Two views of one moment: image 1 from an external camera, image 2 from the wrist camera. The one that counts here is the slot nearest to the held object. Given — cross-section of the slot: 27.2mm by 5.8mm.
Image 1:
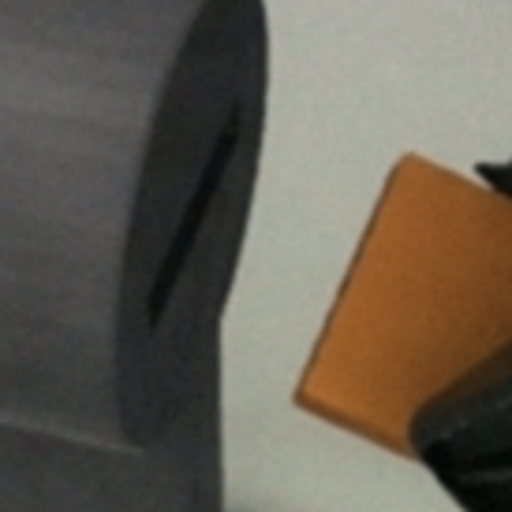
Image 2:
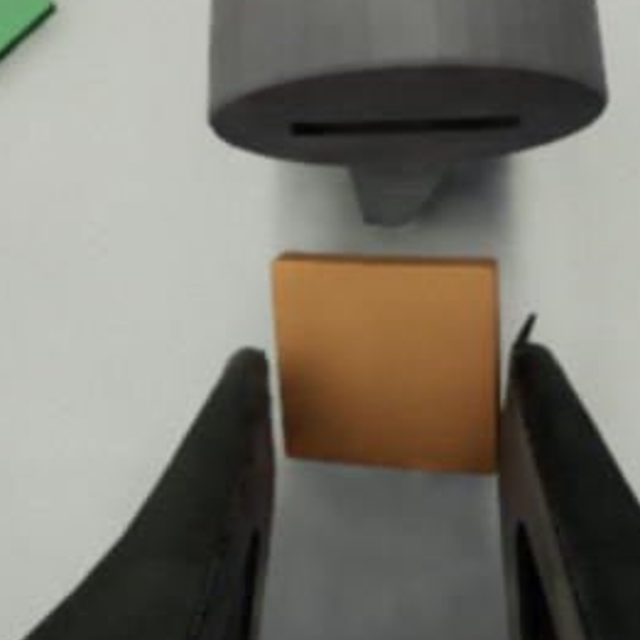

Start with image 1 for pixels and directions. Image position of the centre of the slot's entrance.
[195, 213]
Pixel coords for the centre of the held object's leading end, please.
[347, 276]
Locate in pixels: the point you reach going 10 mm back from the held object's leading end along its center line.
[449, 323]
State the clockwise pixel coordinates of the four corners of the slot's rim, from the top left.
[239, 91], [240, 134], [149, 340], [146, 298]
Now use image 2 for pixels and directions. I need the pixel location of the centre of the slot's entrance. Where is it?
[408, 126]
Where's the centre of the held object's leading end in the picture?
[382, 259]
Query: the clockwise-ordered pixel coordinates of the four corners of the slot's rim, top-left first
[289, 123], [529, 115], [520, 127], [292, 135]
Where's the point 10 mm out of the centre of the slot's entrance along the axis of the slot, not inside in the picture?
[412, 211]
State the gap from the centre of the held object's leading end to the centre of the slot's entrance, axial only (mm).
15.3 mm
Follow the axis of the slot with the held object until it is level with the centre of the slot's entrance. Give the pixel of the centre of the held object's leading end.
[377, 128]
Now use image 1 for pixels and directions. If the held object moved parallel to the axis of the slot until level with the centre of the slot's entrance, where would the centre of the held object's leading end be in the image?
[183, 243]
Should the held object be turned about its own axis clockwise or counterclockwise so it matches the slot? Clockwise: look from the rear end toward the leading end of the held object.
clockwise
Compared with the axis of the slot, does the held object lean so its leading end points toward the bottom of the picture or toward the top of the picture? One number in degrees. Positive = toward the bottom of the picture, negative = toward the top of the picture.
-14
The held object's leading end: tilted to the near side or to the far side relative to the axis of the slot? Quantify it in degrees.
near side, 18 degrees
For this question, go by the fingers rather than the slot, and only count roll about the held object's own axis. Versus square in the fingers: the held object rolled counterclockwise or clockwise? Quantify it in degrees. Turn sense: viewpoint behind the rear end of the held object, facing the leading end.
counterclockwise, 14 degrees
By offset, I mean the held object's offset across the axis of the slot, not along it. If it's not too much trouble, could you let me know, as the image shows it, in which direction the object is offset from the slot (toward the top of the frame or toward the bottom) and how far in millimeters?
Toward the bottom of the frame, 2.9 mm
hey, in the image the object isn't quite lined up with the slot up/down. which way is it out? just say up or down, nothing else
down
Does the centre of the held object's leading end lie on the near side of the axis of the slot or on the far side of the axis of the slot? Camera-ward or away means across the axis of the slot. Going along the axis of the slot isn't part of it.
near side
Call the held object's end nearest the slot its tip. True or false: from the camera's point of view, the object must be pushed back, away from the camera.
True
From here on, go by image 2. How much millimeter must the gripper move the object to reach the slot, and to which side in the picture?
3.7 mm to the right
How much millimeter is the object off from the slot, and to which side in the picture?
3.7 mm to the left
